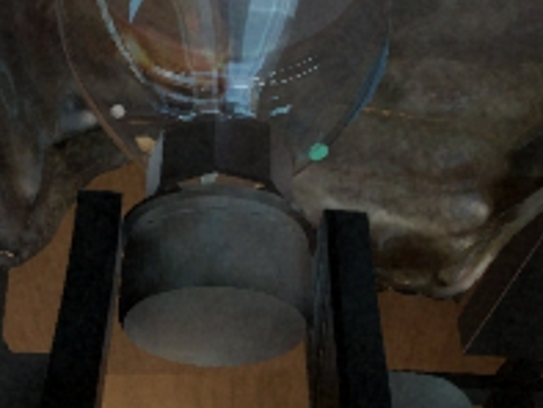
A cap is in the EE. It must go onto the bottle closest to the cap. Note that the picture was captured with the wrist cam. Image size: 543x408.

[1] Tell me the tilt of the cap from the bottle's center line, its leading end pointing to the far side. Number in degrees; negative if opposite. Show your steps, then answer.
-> If it were straight, the cap would be seen about 55° from end-on
It's seen about 59° from end-on
Its tail end leans 59 - 55 = 4° to the far side, so its leading end points to the near side
Answer: -4
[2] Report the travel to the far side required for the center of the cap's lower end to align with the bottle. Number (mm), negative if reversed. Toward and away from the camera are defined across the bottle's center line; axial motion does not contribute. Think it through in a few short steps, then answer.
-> Leading end at (218, 237), bottle at (218, 213)
Gap along the axis ≈ 7.7 mm
Pushed straight on, it lands at (219, 197)
Its miss has a component of 16.0 px to the near side
Scale that way ≈ 3.71 px/mm
Offset = 16.0 / 3.71 = 4.3 mm
Answer: 4.3
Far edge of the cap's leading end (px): (217, 284)
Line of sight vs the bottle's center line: 54°
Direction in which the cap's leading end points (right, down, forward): [0.01, -0.83, 0.56]
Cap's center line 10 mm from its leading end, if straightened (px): (216, 292)
